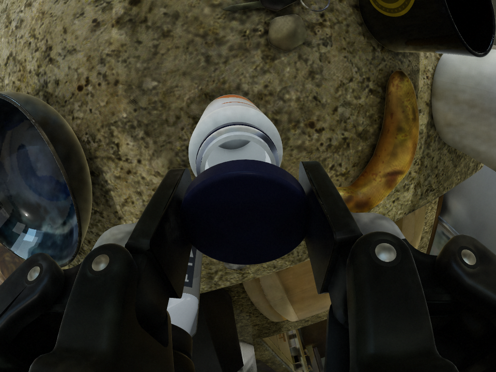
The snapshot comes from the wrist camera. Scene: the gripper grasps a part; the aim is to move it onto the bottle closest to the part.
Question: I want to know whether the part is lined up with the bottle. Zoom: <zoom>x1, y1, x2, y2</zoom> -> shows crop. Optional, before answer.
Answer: <zoom>150, 60, 360, 270</zoom>
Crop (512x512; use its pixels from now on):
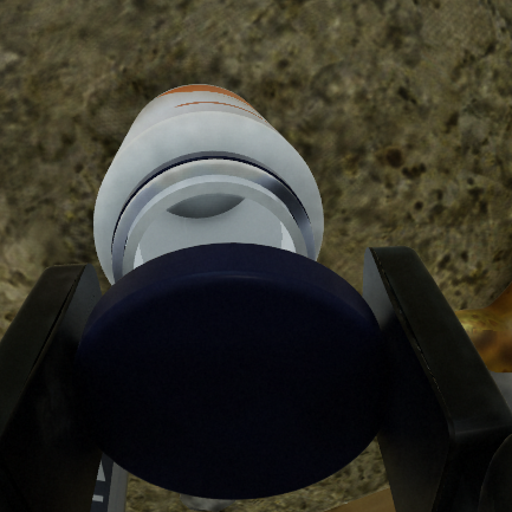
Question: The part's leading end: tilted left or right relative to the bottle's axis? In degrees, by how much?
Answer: 7° right
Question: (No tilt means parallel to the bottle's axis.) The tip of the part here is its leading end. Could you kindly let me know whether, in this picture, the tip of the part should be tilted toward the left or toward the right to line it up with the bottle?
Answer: The tip should be tilted toward the left.
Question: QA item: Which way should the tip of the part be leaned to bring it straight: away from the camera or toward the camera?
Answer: The tip should be leaned 8° away from the camera.
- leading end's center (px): [232, 375]
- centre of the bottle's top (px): [216, 272]
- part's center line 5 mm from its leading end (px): [232, 404]
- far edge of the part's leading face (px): [249, 466]
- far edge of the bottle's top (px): [228, 351]
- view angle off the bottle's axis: 24°
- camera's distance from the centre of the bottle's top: 9.7 cm
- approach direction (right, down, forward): [-0.10, -0.46, 0.88]
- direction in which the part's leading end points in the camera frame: [-0.01, -0.60, 0.80]
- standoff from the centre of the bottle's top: 32 mm
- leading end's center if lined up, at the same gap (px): [232, 375]
